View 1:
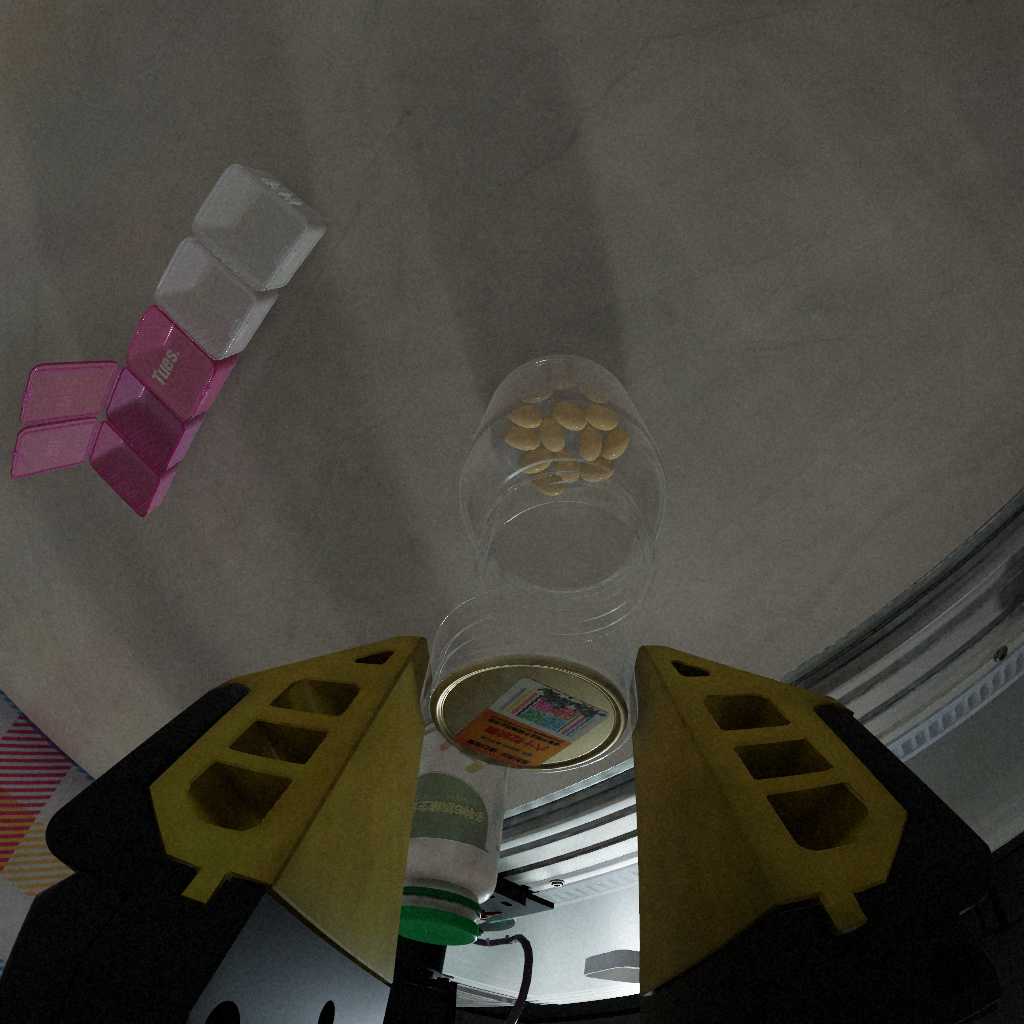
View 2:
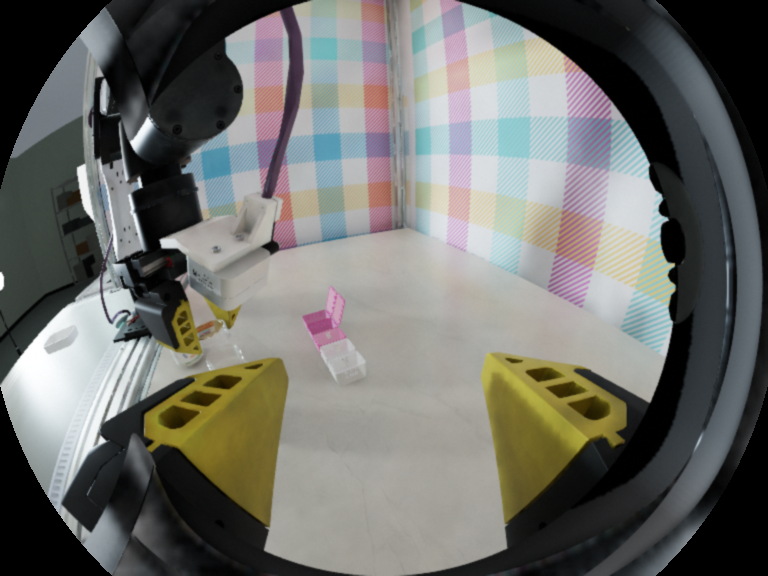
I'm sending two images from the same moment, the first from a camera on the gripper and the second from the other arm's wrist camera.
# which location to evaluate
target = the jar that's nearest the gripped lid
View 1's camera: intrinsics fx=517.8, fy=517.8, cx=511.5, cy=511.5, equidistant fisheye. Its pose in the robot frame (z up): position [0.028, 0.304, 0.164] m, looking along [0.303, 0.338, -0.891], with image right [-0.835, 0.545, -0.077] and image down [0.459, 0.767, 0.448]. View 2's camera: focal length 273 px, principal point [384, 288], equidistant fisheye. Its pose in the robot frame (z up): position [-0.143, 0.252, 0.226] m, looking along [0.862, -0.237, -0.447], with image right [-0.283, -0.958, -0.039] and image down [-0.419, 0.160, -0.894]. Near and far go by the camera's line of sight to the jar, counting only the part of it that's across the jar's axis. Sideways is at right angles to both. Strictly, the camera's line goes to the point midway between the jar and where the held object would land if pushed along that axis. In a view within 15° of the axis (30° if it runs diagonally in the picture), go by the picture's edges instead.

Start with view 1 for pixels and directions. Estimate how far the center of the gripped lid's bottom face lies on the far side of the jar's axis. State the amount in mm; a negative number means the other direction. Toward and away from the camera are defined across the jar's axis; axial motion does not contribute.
+18

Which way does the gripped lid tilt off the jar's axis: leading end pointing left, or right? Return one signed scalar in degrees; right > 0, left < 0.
0

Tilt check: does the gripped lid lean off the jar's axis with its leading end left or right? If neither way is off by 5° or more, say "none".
none

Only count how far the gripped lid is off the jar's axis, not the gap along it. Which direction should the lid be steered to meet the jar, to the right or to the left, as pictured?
It should be steered to the right.

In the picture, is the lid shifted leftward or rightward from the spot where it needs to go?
It's shifted leftward.

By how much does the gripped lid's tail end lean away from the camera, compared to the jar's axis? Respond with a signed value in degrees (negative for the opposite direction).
+5
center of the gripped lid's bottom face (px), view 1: [532, 660]
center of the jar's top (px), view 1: [565, 576]
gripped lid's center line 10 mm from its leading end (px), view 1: [529, 700]
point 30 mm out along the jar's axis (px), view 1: [566, 698]
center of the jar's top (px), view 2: [222, 353]
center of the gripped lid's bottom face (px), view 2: [212, 342]
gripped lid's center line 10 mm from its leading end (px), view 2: [208, 333]
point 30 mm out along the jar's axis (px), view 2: [210, 325]
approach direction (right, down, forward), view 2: [0.04, 0.89, 0.45]
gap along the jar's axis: 4 mm
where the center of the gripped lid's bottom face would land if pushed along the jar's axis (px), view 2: [214, 346]
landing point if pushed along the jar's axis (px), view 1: [533, 648]

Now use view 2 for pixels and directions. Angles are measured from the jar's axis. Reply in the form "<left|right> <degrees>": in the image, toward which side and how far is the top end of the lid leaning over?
left 2
